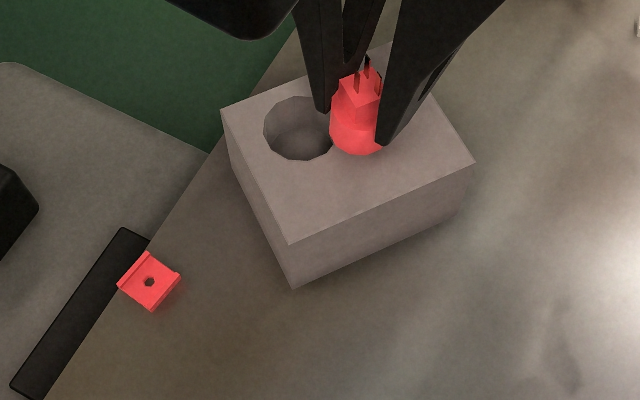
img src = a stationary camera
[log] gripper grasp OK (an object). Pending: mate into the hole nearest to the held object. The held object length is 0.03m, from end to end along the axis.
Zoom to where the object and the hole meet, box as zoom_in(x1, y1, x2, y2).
zoom_in(230, 0, 510, 280)
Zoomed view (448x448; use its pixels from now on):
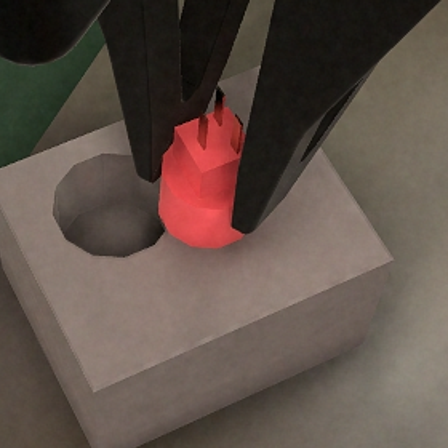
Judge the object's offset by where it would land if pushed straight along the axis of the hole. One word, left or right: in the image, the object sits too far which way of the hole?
right
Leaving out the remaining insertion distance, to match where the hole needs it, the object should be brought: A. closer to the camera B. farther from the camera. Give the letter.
B
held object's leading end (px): x=206, y=208
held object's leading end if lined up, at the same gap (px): x=113, y=203
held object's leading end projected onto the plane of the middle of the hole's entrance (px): x=206, y=210
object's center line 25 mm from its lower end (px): x=216, y=126
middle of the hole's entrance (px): x=113, y=204
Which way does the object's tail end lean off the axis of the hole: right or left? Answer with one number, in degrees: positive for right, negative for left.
1
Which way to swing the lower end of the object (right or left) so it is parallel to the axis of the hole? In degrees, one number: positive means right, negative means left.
1
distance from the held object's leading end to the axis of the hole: 16.6 mm
